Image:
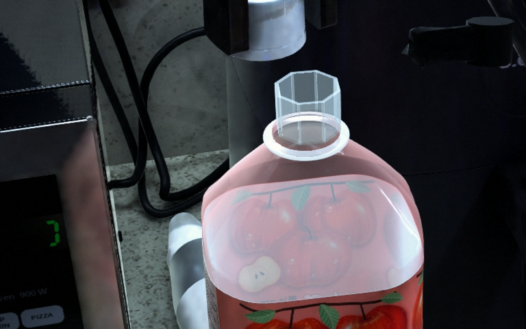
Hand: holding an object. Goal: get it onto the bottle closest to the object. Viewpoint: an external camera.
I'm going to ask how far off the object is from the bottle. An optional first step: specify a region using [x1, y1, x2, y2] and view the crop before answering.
[90, 0, 350, 260]
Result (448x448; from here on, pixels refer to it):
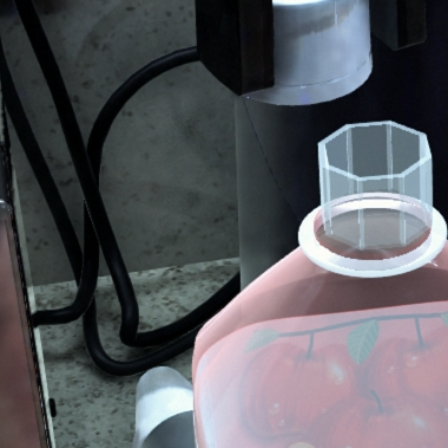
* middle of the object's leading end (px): [298, 69]
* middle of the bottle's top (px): [375, 150]
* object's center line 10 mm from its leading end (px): [296, 27]
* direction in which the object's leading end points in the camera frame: [0.04, 0.82, 0.57]

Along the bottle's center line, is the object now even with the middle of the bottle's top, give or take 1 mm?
no
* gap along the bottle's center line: 20.4 mm
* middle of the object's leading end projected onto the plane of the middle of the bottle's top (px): [302, 153]
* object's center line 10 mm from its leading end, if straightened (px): [296, 27]

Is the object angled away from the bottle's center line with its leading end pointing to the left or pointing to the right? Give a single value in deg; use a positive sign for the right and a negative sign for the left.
0

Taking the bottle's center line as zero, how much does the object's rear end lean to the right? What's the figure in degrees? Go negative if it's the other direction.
0

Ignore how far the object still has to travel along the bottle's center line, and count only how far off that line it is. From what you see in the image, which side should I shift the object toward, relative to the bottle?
The right

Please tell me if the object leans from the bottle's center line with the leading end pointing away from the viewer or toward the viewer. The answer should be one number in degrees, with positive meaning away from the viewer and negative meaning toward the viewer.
0
